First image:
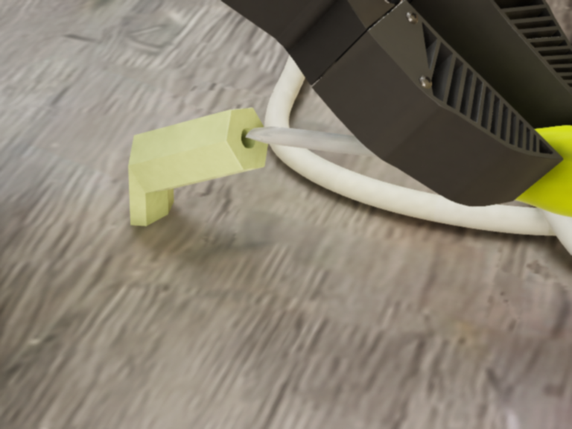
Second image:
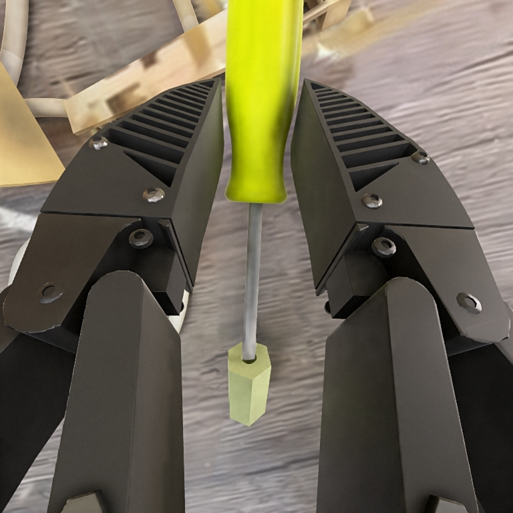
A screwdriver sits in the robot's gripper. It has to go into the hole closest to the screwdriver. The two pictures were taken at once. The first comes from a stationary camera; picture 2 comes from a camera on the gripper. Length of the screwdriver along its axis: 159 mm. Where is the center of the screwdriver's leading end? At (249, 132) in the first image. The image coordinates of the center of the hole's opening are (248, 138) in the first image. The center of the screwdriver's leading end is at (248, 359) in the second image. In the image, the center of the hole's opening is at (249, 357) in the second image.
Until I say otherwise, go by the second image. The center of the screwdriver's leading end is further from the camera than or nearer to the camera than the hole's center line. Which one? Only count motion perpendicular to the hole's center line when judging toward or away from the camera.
nearer
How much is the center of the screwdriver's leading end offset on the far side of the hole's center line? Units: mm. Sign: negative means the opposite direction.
-1.6
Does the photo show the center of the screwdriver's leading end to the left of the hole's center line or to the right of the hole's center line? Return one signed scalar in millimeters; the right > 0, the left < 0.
-0.2
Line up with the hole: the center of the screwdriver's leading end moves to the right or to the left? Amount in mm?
0.2 mm right
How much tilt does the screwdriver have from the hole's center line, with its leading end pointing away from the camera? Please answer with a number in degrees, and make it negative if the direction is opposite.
-19
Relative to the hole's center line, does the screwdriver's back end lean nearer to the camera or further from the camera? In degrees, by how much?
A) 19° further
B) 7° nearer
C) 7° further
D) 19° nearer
A
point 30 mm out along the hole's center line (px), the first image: (324, 119)
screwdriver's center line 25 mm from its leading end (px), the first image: (319, 140)
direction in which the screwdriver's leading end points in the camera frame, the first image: [-0.86, -0.12, 0.50]
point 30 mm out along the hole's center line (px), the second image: (251, 311)
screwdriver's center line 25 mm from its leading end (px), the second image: (251, 309)
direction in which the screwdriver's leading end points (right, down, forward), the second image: [-0.05, 0.97, 0.22]
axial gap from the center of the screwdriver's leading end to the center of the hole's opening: 1.2 mm
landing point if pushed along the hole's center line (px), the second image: (248, 360)
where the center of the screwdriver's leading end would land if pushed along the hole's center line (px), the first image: (246, 133)
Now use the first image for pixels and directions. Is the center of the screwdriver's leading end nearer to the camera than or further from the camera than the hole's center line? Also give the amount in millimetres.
0.2 mm nearer
